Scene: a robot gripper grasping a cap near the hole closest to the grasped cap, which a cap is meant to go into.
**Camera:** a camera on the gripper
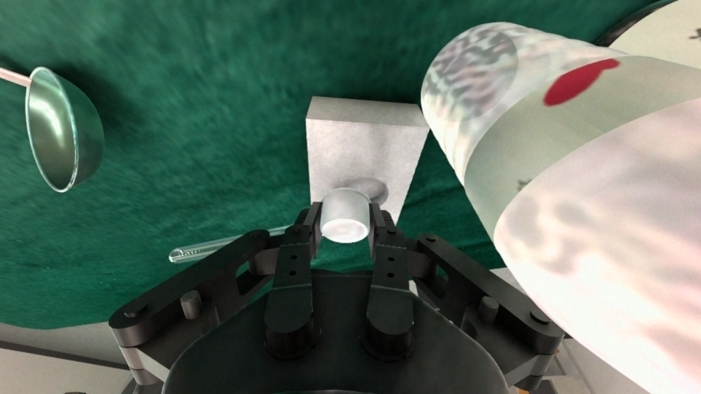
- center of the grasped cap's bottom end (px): (345, 204)
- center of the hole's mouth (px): (365, 195)
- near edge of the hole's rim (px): (365, 176)
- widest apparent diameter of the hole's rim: 47 px
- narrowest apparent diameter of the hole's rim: 34 px
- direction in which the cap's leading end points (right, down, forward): [0.02, -0.77, 0.64]
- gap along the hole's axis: 16.2 mm
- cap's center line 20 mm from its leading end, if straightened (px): (345, 227)
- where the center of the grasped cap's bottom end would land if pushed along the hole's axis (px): (346, 188)
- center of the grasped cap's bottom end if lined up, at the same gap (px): (366, 210)
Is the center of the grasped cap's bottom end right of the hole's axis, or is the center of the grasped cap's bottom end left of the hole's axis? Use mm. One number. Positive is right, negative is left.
-14.2
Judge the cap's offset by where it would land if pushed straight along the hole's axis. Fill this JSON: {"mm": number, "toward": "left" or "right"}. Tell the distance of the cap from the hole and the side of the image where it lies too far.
{"mm": 14.2, "toward": "left"}
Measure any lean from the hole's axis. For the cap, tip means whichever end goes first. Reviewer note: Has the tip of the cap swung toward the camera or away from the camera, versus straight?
The tip has swung 6° toward the camera.
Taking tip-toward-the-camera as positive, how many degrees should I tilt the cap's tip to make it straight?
-6 degrees
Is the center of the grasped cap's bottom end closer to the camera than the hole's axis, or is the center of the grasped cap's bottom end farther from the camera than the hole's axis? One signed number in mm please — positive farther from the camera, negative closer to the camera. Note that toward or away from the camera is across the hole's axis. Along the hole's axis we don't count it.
-7.4
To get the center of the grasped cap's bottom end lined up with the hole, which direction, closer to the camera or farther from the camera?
farther
